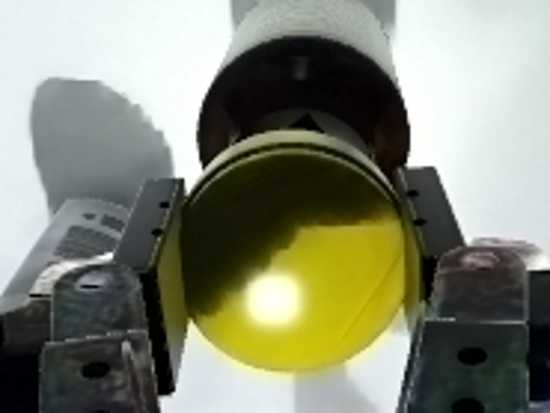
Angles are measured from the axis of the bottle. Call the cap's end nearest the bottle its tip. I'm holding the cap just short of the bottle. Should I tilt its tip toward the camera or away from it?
Toward the camera.
